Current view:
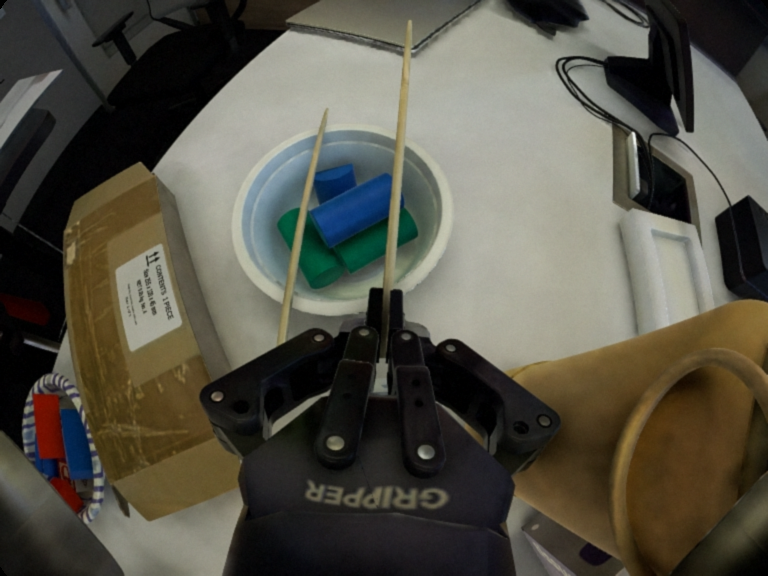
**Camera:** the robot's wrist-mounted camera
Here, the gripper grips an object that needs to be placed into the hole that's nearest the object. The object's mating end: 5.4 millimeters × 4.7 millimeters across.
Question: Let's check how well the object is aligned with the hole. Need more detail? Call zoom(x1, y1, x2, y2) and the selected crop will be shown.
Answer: zoom(320, 300, 430, 410)
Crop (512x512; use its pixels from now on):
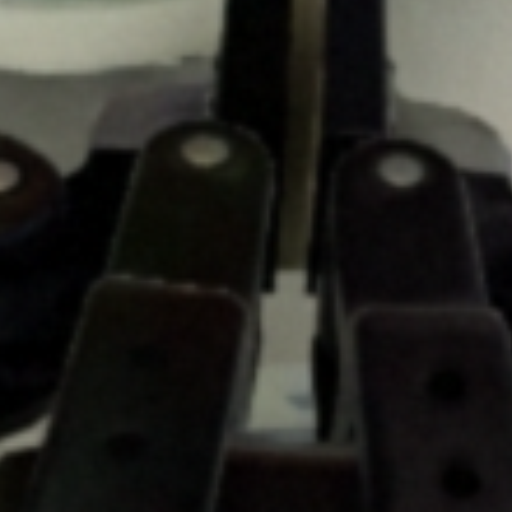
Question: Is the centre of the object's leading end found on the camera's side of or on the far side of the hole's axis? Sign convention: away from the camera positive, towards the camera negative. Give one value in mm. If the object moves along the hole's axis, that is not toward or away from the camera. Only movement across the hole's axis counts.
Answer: -6.8
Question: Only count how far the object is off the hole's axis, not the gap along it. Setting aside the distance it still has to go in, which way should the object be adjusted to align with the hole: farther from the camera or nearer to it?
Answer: Farther
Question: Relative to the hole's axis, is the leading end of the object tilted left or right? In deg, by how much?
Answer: 0 degrees
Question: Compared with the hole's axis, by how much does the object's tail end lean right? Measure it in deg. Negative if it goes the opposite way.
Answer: 0
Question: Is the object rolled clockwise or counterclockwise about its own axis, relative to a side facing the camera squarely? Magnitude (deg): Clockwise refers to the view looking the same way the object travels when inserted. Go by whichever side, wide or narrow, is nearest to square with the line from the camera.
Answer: Can't tell exactly from this view: probably between 26 degrees clockwise and 21 degrees counterclockwise. A closer look or another angle would help.
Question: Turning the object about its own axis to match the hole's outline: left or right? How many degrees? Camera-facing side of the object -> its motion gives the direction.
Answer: Hard to tell from this view: somewhere between 21 degrees left and 26 degrees right. A closer look or another angle would help.
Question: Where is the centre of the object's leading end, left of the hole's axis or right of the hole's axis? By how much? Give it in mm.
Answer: left, 4.6 mm
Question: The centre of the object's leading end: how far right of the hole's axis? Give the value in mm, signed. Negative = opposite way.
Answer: -4.6
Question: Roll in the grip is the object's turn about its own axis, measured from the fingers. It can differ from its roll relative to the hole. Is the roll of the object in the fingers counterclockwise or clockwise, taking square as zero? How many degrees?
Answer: Hard to tell from this view: somewhere between 19 degrees clockwise and 28 degrees counterclockwise. A closer look or another angle would help.
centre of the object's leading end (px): (288, 267)
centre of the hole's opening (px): (315, 401)
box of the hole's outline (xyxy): [279, 391, 352, 411]
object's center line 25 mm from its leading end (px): (307, 52)
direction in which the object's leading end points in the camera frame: [-0.08, 1.00, 0.01]
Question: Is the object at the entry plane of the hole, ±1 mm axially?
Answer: no
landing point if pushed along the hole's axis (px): (275, 416)
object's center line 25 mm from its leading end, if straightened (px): (307, 53)
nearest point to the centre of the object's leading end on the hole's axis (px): (329, 257)
